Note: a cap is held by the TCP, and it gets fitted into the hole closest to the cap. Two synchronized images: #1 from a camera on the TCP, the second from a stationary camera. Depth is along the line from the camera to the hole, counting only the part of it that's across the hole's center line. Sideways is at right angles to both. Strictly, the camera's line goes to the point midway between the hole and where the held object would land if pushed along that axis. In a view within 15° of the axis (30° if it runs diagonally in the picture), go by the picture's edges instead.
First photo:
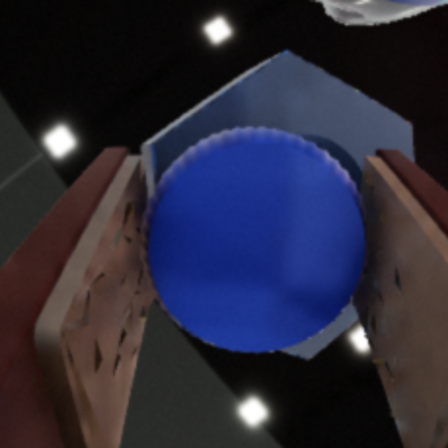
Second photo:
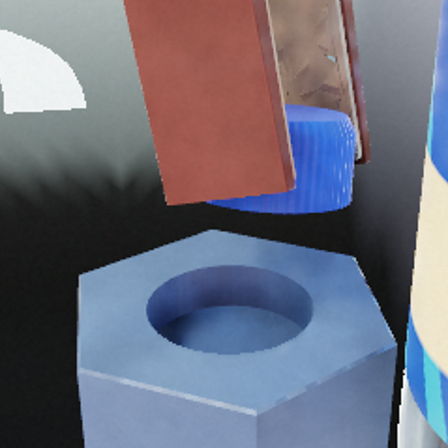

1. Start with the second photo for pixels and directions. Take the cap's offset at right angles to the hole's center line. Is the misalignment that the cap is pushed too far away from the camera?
Yes

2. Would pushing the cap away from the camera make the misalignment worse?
Yes

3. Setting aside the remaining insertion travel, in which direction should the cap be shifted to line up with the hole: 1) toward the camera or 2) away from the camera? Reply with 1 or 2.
1

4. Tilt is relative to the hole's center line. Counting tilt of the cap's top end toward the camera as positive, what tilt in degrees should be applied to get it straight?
14°

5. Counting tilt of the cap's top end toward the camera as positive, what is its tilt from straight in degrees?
-14°

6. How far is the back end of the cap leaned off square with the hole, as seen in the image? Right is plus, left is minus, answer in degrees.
2°

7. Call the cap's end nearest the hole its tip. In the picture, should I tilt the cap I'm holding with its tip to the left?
No

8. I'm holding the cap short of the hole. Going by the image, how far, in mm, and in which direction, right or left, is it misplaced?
8 mm, right
